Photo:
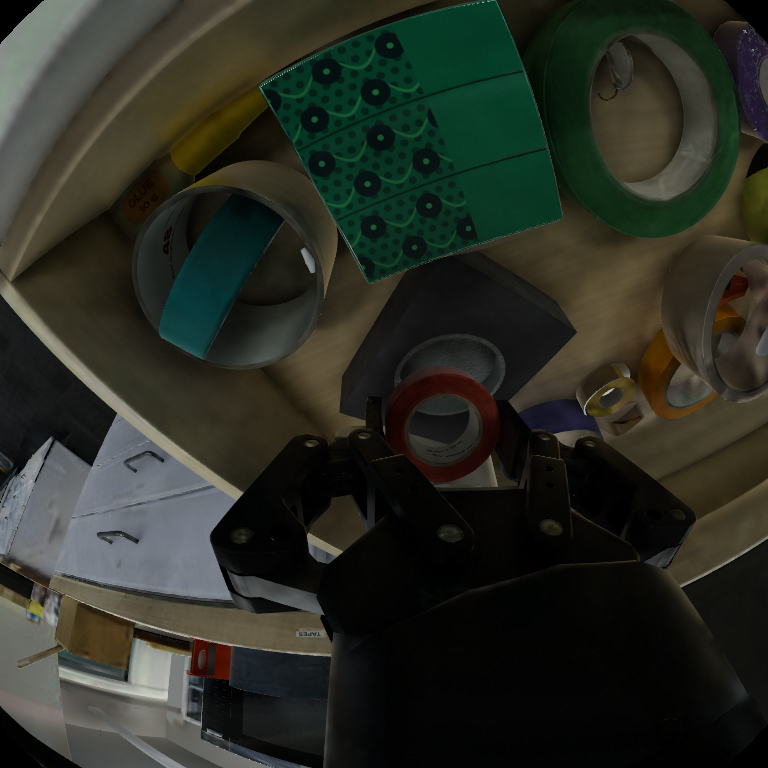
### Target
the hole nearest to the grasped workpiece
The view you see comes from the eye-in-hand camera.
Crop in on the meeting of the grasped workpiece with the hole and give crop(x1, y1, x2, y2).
crop(290, 240, 560, 510)
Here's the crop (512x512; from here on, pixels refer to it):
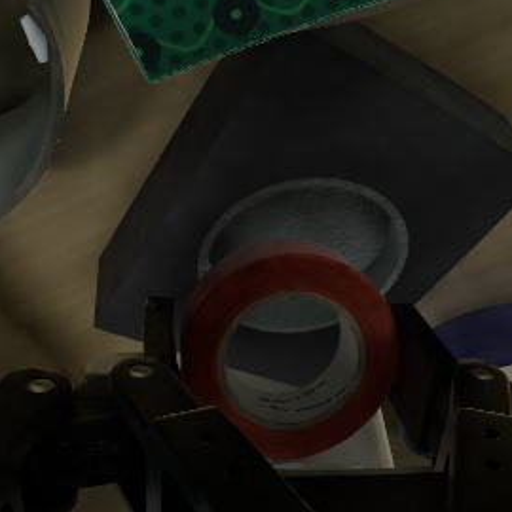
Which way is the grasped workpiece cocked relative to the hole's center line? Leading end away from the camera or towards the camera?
Away
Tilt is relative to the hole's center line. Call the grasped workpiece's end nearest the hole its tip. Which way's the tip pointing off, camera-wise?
Away from the camera.
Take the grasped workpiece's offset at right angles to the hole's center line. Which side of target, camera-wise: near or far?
Far.
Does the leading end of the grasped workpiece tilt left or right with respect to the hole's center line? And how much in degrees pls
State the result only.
6° left
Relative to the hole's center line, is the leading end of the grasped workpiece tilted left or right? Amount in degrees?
6° left
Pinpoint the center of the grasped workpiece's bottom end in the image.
[280, 336]
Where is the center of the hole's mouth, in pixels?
[304, 263]
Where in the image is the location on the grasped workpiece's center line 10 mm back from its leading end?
[286, 350]
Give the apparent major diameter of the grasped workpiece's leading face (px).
201
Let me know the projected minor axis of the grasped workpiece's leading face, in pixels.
185
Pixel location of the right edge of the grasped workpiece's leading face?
[377, 313]
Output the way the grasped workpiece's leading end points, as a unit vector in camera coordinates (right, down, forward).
[0.00, -0.25, 0.97]
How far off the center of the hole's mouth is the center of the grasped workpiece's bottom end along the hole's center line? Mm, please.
18.5 mm
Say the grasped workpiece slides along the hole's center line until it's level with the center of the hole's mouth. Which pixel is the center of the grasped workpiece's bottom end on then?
[272, 285]
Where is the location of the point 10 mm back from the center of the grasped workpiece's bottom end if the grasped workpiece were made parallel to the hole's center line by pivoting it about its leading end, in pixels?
[285, 367]
